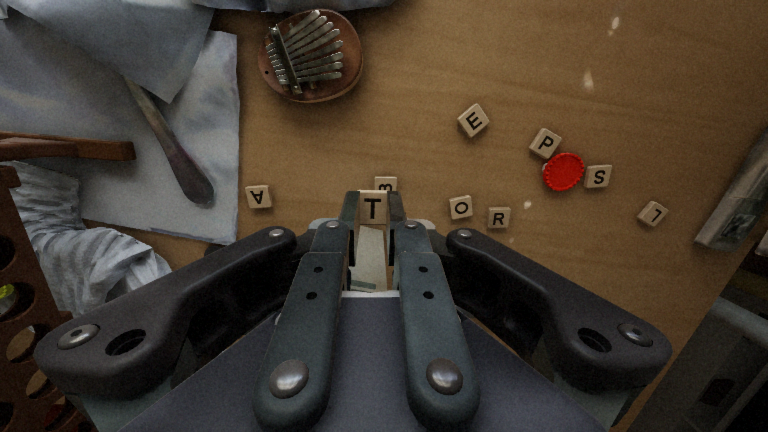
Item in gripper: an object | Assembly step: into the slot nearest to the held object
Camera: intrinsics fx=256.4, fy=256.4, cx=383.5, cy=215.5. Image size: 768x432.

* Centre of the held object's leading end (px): [372, 224]
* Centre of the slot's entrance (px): [358, 283]
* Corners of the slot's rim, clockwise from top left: [341, 277], [375, 284], [375, 289], [340, 283]
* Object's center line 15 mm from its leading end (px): [373, 197]
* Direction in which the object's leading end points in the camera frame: [-0.03, 0.96, 0.27]
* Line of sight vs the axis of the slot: 56°
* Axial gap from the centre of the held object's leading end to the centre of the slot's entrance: 3.51 cm
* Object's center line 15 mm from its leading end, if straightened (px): [379, 199]
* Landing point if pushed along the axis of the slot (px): [359, 277]
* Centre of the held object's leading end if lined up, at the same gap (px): [371, 228]
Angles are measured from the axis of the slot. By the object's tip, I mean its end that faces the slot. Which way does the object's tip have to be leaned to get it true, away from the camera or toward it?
Away
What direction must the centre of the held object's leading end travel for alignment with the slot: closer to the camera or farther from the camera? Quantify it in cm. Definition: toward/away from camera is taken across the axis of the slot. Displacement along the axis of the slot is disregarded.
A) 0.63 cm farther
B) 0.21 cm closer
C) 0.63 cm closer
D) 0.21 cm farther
C
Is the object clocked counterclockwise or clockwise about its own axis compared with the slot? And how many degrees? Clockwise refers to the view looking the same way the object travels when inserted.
Clockwise, 1°
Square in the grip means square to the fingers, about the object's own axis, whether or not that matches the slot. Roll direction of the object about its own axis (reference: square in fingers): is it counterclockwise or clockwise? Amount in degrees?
0°
